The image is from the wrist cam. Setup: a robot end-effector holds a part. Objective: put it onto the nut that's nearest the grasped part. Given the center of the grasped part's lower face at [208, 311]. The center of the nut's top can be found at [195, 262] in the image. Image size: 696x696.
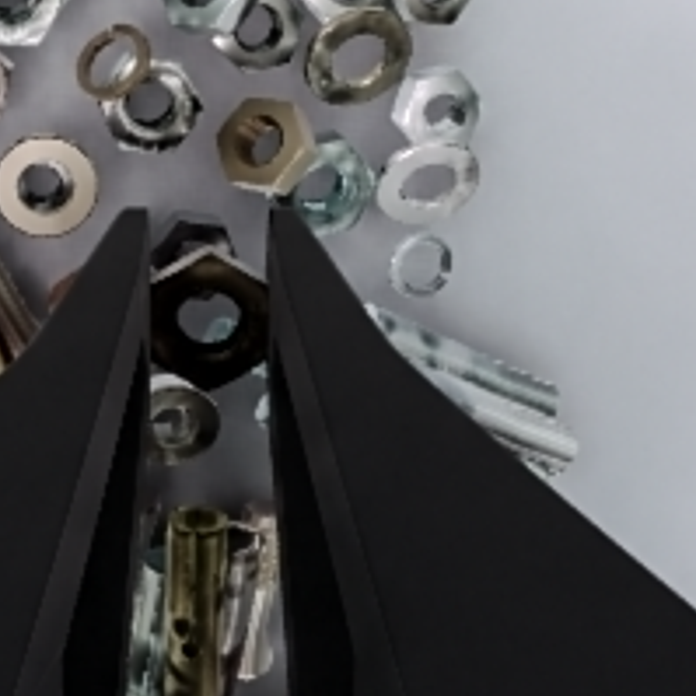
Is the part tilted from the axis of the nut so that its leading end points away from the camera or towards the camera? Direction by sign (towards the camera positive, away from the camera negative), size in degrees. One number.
-14
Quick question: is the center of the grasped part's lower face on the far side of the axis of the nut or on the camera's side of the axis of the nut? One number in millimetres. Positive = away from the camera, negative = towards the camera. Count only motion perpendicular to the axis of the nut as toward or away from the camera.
-5.9
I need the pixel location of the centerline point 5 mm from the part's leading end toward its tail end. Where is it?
[209, 320]
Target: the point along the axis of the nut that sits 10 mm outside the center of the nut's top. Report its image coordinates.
[205, 287]
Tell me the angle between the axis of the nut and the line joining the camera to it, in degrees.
23 degrees
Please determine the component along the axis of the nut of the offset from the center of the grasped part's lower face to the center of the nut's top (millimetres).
29.6 mm
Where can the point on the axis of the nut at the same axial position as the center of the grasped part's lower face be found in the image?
[229, 348]
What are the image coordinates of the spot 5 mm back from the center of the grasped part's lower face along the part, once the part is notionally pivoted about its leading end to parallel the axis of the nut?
[214, 328]
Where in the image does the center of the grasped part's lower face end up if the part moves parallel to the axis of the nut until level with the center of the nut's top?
[177, 231]
